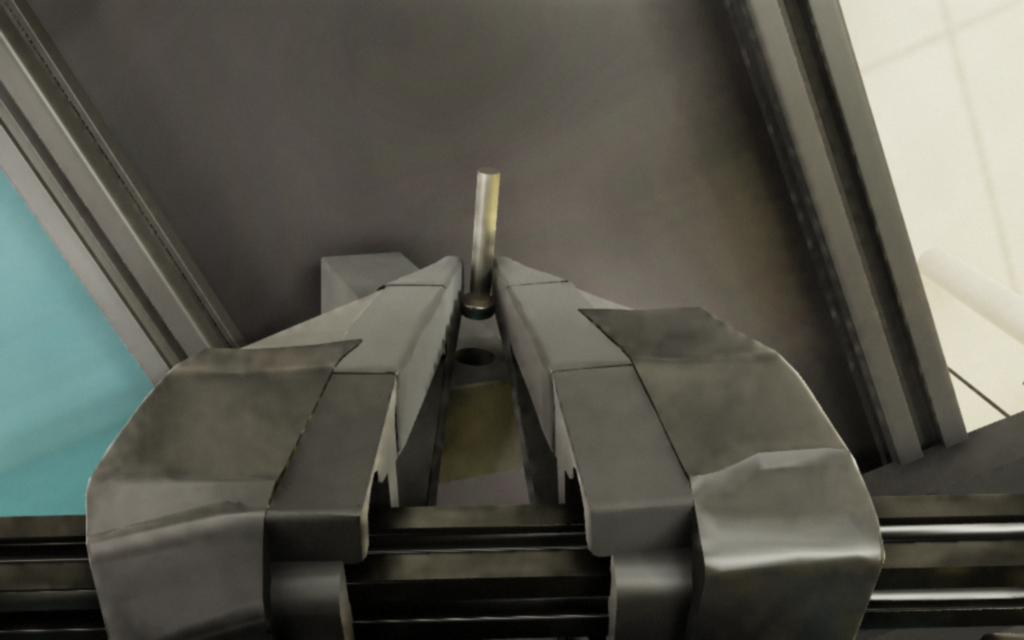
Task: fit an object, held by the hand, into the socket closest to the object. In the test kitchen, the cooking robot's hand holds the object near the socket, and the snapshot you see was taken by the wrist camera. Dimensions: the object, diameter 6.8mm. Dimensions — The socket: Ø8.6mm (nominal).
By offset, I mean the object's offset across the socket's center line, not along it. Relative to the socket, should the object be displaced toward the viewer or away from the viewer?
Away from the viewer
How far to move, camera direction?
2.7 mm away from the camera.
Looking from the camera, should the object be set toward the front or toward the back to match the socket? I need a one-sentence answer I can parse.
It should be set toward the back.
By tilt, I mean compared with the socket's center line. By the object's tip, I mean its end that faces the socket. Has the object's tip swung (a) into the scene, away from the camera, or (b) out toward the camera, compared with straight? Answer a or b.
a
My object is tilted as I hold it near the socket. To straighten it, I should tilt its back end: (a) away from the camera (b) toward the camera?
a
